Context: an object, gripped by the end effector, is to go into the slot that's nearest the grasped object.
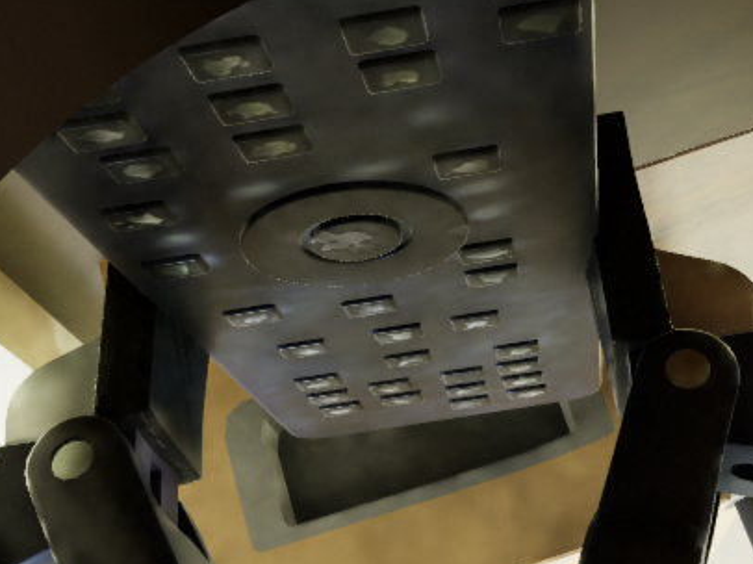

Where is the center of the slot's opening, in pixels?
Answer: (415, 423)
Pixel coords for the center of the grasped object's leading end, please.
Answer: (442, 365)
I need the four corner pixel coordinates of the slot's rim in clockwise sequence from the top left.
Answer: (255, 412), (537, 320), (579, 434), (286, 532)
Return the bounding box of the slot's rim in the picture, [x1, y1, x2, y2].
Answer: [255, 320, 579, 532]
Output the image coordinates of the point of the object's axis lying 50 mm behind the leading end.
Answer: (397, 265)
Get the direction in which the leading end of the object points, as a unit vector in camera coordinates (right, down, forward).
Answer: [0.09, 0.35, 0.93]
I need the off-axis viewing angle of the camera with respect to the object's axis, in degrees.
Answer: 19 deg
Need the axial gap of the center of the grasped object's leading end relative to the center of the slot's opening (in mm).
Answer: 10 mm
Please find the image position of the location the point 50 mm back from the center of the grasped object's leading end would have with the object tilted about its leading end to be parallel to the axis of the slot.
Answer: (415, 266)
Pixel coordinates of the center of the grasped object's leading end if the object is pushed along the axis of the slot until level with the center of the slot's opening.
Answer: (446, 380)
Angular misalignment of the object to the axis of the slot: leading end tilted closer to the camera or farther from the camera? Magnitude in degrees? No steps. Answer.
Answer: closer, 1 deg
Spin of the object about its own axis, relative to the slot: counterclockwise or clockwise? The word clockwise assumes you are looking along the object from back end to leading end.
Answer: clockwise
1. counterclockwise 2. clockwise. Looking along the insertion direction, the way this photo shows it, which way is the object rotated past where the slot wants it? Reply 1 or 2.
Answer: 2
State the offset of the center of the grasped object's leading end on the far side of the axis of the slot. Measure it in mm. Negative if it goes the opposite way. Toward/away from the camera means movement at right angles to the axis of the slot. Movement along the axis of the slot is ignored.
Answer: 6
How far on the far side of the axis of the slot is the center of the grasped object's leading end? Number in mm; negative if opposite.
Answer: 6
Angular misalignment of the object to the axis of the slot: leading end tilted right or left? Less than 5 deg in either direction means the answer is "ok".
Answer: ok
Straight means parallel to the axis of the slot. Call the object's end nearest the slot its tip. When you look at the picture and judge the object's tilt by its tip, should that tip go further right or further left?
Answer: The tip should go further left.
